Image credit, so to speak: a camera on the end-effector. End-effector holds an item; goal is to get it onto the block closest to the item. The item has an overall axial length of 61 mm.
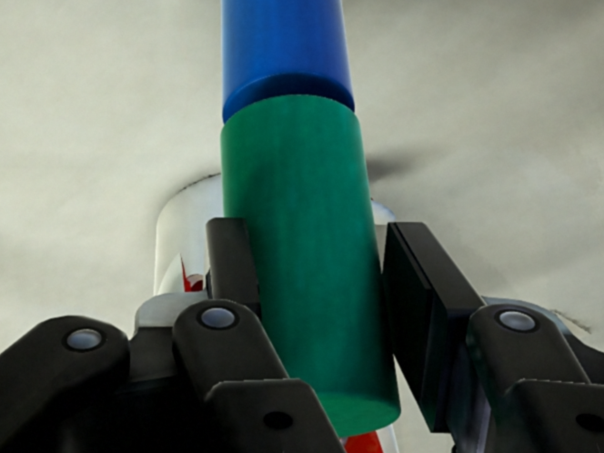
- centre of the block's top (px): (288, 117)
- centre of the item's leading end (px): (289, 133)
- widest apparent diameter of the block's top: 133 px
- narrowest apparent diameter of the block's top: 83 px
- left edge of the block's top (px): (222, 122)
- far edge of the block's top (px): (290, 156)
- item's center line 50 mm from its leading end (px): (310, 362)
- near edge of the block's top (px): (285, 72)
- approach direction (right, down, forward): [0.03, -0.81, 0.59]
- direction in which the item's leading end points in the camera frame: [-0.01, -0.86, 0.51]
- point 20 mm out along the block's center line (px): (293, 190)
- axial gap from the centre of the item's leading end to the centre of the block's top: 10 mm
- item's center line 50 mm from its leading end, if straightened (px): (304, 352)
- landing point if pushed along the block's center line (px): (286, 98)
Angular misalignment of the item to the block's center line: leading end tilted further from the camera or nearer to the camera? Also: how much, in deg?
nearer, 6°
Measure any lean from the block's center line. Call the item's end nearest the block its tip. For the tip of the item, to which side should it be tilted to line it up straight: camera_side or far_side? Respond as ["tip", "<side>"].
["tip", "far_side"]
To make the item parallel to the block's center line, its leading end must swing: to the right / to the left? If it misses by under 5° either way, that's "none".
none
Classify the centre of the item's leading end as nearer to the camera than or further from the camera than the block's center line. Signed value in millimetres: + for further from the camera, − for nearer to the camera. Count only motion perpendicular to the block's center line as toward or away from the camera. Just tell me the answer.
-6
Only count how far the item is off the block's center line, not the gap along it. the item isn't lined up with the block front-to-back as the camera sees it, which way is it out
forward, toward the camera
